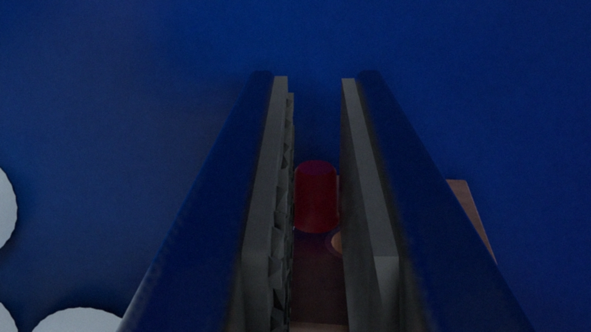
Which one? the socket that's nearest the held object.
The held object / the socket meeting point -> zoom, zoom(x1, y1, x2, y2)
zoom(170, 80, 420, 330)
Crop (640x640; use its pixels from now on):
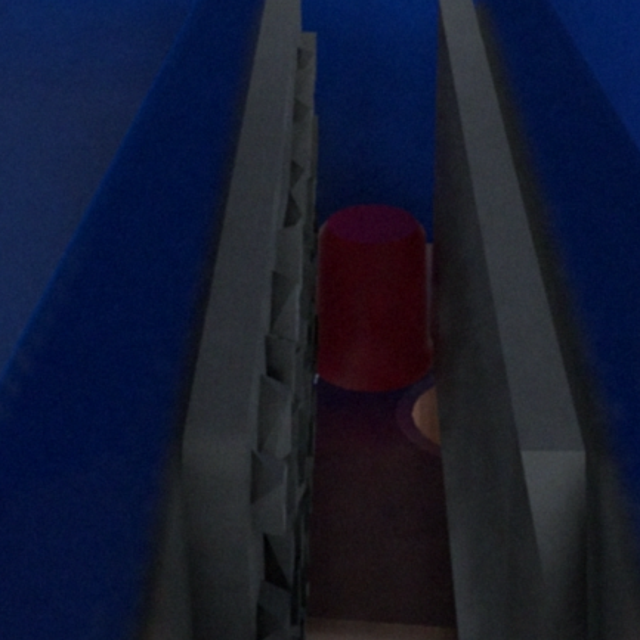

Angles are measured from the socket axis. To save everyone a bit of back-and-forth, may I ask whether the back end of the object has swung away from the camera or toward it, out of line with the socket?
Toward

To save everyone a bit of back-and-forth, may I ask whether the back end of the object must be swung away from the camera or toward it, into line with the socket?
Away

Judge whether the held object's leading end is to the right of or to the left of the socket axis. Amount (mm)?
9 mm left

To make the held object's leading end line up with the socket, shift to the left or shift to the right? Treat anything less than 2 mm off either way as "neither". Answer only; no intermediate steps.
Right
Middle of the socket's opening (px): (498, 414)
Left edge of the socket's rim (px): (412, 412)
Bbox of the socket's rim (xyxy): [413, 374, 585, 459]
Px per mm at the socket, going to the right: 14.9
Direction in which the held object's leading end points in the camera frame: [0.01, 0.90, 0.43]

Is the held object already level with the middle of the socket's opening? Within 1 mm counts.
No
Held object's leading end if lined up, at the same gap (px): (500, 357)
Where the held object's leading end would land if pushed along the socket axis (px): (371, 415)
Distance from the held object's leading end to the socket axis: 9 mm
